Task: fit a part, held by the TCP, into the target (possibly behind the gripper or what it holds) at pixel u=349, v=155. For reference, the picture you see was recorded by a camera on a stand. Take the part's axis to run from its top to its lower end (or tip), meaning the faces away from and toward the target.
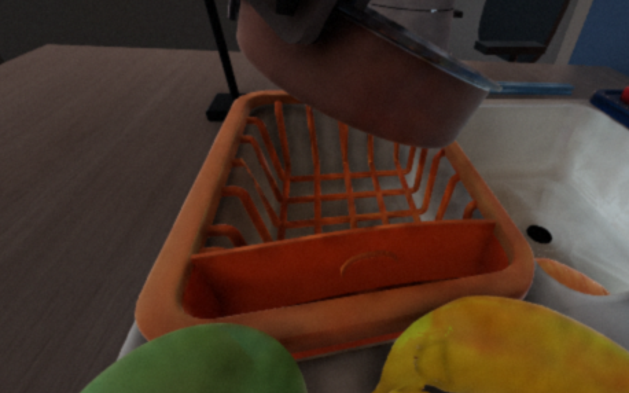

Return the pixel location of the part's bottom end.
(357, 93)
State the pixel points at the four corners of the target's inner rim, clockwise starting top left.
(248, 93), (418, 94), (528, 267), (158, 328)
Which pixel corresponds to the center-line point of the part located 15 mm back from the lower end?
(371, 58)
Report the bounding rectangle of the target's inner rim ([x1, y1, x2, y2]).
[158, 93, 528, 328]
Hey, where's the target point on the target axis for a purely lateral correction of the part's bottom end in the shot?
(347, 96)
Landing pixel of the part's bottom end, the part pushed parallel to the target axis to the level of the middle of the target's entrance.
(358, 152)
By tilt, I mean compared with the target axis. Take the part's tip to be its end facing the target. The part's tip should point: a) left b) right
b
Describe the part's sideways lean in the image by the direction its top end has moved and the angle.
Right, 22.5°
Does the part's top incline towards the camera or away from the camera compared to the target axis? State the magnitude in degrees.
6.8 degrees away
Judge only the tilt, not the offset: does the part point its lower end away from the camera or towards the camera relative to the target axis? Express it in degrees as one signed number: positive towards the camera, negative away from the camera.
6.8
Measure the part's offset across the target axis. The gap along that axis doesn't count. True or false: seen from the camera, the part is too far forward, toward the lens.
False
